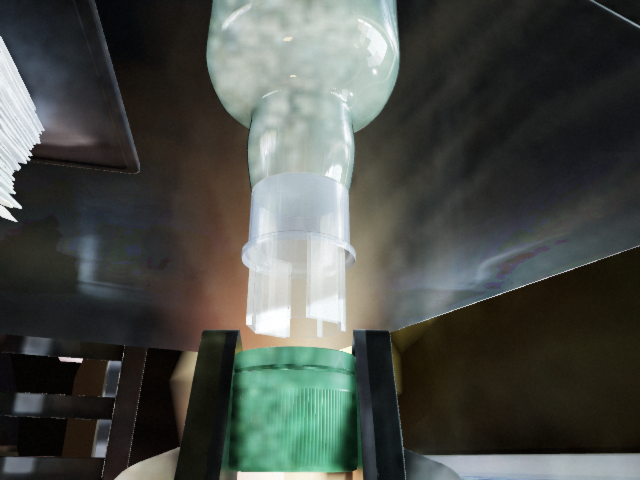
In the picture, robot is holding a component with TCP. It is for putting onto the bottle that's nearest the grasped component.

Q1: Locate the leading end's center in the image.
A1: [295, 358]
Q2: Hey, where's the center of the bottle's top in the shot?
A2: [297, 327]
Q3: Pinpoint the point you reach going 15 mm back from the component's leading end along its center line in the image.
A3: [293, 437]
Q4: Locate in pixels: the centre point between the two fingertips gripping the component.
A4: [295, 352]
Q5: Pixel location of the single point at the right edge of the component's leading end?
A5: [356, 359]
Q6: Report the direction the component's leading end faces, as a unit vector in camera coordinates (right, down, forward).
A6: [0.00, -0.92, 0.39]
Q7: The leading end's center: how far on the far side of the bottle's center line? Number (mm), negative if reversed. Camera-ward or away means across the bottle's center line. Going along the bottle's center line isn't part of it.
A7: 2.7
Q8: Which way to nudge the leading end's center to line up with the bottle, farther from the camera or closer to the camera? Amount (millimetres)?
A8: 2.7 mm closer
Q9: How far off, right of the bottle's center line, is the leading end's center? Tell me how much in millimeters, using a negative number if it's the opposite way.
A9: -0.3
